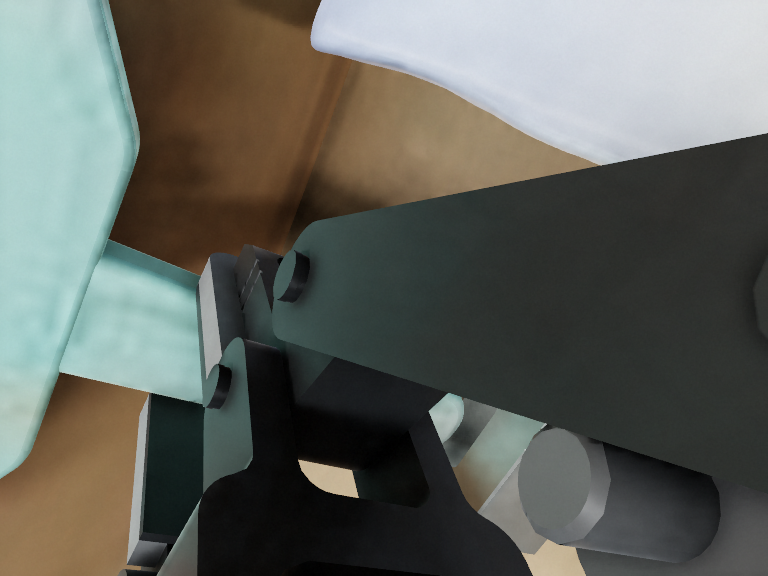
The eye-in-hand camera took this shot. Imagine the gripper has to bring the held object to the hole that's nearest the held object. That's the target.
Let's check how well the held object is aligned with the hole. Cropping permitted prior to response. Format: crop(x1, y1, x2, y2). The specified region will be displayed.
crop(390, 350, 550, 510)
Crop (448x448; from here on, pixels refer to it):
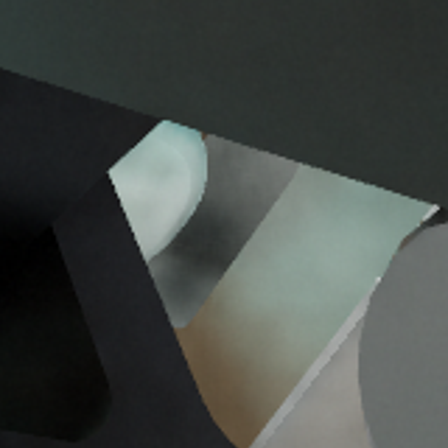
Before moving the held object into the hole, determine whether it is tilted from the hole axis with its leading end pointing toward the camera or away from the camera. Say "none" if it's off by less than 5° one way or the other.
none
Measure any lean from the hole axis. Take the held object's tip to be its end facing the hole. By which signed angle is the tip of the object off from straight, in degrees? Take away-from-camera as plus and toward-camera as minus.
+2.1°
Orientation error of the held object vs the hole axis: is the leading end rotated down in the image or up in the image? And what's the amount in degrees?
down, 1.5°
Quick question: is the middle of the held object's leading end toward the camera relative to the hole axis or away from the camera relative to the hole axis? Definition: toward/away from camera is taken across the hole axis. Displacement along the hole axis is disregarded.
away
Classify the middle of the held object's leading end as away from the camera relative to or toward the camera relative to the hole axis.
away
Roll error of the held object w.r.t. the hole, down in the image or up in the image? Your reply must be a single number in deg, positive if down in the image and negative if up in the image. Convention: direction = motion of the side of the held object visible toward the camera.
-3.7
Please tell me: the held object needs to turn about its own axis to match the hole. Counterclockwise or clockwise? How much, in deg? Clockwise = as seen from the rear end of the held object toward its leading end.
clockwise, 3.7°
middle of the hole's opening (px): [217, 200]
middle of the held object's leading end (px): [174, 191]
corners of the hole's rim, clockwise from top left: [257, 61], [310, 153], [176, 341], [135, 241]
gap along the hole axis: 2.8 mm
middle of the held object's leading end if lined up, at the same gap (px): [189, 193]
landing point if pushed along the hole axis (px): [201, 199]
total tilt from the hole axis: 2.6°
